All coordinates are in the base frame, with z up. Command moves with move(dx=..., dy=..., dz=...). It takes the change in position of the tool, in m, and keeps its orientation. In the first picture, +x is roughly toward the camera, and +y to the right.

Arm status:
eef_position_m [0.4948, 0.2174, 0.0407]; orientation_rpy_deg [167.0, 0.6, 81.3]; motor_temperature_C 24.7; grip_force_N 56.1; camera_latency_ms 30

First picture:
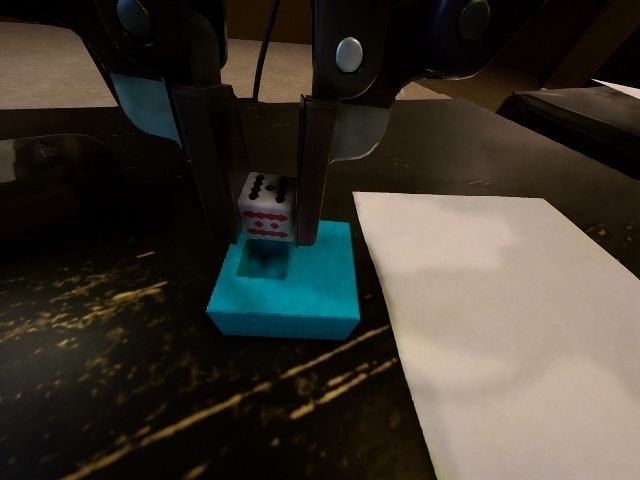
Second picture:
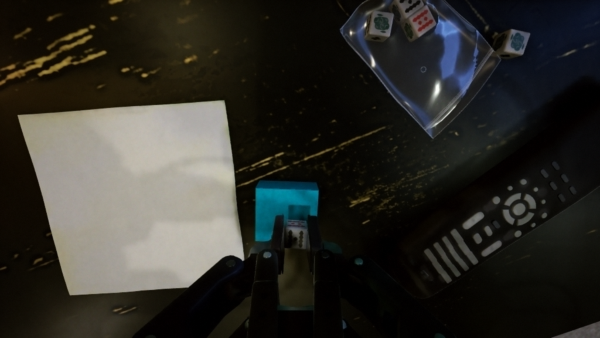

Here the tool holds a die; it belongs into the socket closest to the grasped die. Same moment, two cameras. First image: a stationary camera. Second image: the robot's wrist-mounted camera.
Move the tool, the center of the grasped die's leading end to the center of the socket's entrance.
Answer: move(dx=0.0058, dy=-0.0036, dz=-0.0121)
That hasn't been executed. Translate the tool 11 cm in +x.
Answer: move(dx=0.1100, dy=0.0000, dz=0.0000)
